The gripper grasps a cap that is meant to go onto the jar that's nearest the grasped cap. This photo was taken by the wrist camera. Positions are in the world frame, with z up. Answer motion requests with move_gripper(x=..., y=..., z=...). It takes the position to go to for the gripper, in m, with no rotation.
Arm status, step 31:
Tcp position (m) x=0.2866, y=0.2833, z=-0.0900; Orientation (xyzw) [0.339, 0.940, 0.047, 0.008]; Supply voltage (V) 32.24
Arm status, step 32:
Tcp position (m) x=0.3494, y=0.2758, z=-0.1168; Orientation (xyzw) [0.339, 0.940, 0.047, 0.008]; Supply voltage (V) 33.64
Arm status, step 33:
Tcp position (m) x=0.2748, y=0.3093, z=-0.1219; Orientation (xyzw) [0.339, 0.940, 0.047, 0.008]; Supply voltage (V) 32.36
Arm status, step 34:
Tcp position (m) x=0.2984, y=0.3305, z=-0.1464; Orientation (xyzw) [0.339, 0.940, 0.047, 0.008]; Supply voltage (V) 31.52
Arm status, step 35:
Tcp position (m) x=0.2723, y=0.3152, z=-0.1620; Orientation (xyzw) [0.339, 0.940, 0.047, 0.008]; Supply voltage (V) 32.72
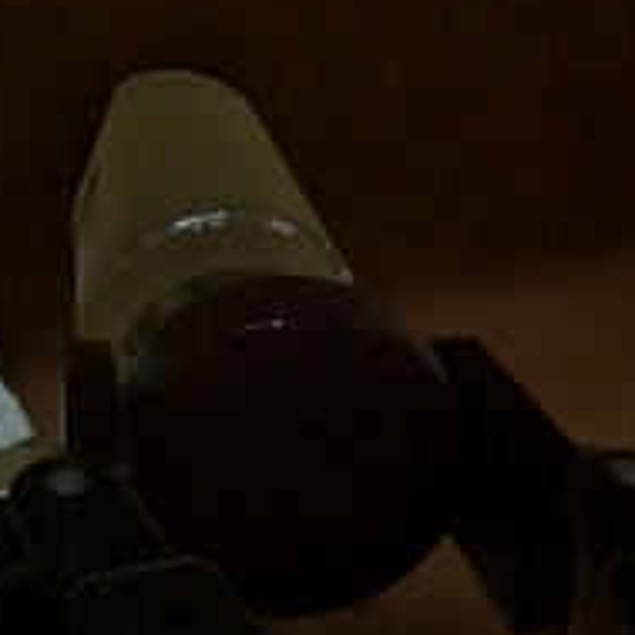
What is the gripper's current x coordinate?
0.2723
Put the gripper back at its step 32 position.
move_gripper(x=0.3494, y=0.2758, z=-0.1168)
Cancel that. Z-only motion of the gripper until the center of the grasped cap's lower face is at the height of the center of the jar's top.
move_gripper(x=0.2723, y=0.3152, z=-0.1687)
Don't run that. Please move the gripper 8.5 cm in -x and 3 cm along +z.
move_gripper(x=0.1873, y=0.3152, z=-0.1320)
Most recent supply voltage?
32.72 V
